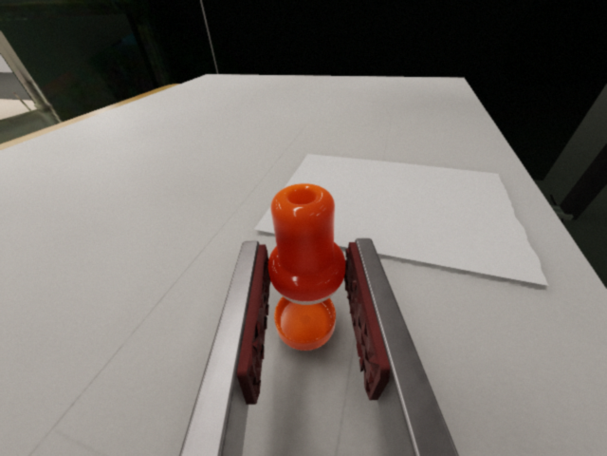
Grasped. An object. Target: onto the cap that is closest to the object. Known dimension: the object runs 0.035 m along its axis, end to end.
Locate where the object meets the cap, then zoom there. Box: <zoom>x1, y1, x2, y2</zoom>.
<zoom>220, 130, 440, 350</zoom>
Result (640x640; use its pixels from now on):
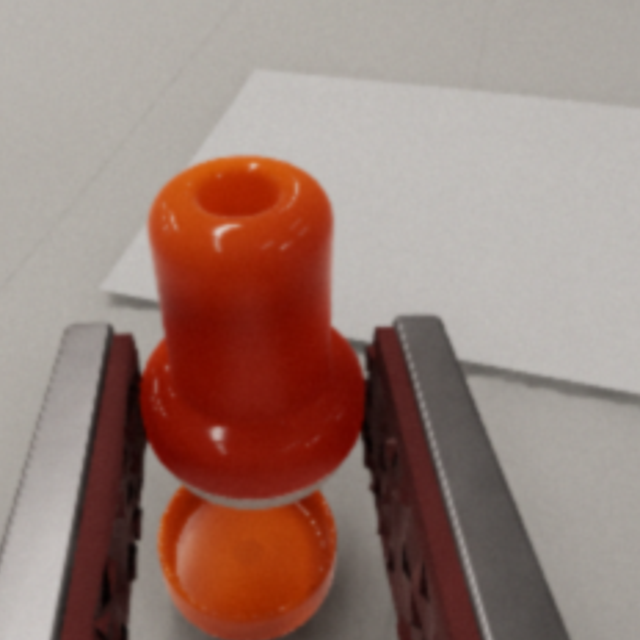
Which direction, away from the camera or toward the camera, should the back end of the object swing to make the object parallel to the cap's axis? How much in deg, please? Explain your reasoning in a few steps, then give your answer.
If it were straight, the object would be seen about 37° from end-on
It's seen about 39° from end-on
Its back end leans 39 - 37 = 2° away from the camera, so its lower end points toward the camera
Answer: 2° toward
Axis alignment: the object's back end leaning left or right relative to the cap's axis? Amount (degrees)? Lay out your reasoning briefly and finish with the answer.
Lower end at [255, 437]
30 mm back along its center line: [241, 237]
If it were straight, that would be at [244, 243]
The difference has a component of 2.8 px left
At about 10.34 px/mm, that's 2.8 / 10.34 = 0.3 mm
Its back end leans asin(0.3 / 30) = 1° that way, so its lower end points right
Answer: 1° left
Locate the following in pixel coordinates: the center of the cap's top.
[246, 531]
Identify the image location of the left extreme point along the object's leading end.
[166, 443]
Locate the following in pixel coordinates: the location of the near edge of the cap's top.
[251, 621]
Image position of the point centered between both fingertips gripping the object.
[253, 379]
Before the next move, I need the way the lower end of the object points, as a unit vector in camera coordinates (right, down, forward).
[0.06, 0.77, 0.63]
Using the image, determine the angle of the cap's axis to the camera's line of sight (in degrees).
31
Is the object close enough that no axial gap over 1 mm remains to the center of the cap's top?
no
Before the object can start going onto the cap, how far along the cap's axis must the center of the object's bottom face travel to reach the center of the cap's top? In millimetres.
21.0 mm
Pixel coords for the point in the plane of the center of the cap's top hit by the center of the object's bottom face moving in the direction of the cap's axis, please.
[260, 529]
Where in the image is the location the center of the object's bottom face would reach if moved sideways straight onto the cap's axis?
[239, 439]
